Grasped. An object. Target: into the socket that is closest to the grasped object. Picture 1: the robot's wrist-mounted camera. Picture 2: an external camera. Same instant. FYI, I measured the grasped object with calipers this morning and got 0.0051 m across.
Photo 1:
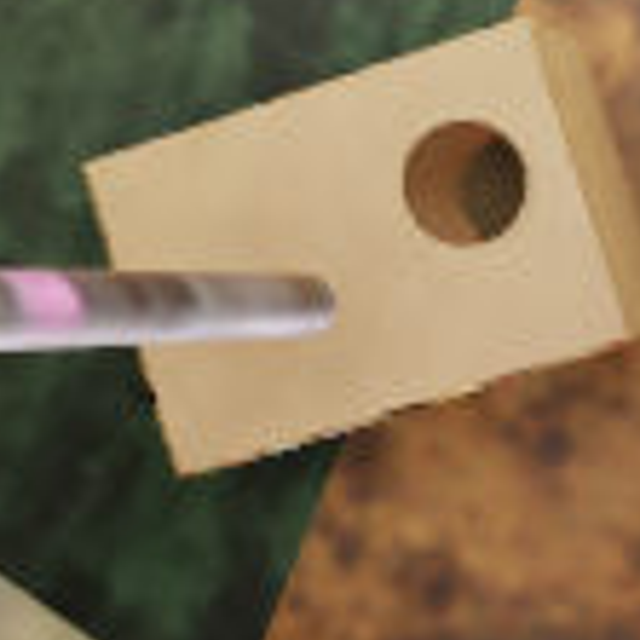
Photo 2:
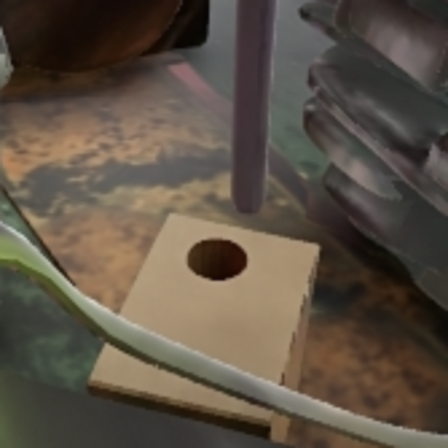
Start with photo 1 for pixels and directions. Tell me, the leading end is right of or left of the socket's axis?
left
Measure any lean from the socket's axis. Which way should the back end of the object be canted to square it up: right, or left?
It should be canted right.
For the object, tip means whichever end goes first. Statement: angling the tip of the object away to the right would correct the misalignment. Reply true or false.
false
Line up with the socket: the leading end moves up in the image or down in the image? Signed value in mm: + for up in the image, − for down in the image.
10
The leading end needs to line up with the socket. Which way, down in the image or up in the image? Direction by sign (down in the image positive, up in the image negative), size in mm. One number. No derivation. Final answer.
-10
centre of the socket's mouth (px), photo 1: (464, 182)
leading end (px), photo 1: (310, 304)
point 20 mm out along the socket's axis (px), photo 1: (425, 177)
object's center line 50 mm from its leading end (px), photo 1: (84, 308)
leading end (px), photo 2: (248, 204)
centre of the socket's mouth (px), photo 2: (217, 258)
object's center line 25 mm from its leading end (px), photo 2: (253, 60)
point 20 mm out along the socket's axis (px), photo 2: (223, 166)
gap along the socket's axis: 23 mm
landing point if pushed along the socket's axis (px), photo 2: (239, 312)
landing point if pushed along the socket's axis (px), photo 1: (362, 300)
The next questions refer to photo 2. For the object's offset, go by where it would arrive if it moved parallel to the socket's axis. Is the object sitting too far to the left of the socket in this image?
No
